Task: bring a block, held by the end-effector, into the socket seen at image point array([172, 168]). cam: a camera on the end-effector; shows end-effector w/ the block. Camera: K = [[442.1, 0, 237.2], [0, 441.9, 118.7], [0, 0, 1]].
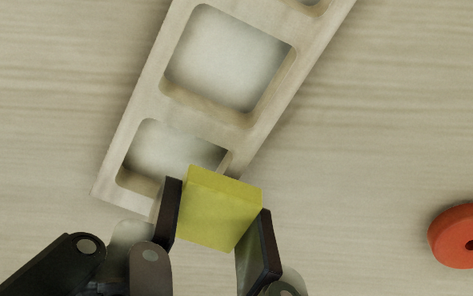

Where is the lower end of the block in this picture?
(211, 200)
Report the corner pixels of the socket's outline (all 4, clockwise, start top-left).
(144, 114), (236, 153), (197, 215), (112, 183)
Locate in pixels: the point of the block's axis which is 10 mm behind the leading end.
(209, 219)
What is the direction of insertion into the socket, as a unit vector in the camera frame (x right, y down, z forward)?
[0.02, -0.54, 0.84]
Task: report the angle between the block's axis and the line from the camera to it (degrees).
47
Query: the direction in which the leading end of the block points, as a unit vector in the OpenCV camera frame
[0.03, -0.58, 0.81]
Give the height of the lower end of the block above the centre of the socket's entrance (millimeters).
7.5
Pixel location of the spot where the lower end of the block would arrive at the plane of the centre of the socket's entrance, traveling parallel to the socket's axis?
(212, 188)
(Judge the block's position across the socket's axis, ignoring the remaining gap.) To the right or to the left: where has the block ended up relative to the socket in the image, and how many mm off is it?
To the right, 18.0 mm
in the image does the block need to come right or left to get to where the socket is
left
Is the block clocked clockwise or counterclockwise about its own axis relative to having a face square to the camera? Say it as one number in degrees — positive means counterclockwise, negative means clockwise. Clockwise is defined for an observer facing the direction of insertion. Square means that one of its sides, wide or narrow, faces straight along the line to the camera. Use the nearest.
-18
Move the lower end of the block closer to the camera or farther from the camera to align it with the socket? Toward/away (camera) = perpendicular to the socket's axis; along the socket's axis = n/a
closer
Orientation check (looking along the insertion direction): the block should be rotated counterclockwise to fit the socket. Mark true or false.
False
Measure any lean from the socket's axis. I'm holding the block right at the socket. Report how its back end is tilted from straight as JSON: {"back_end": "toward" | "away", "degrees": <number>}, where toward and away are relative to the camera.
{"back_end": "away", "degrees": 3}
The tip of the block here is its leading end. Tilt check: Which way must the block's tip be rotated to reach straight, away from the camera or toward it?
The tip must be rotated 3° away from the camera.
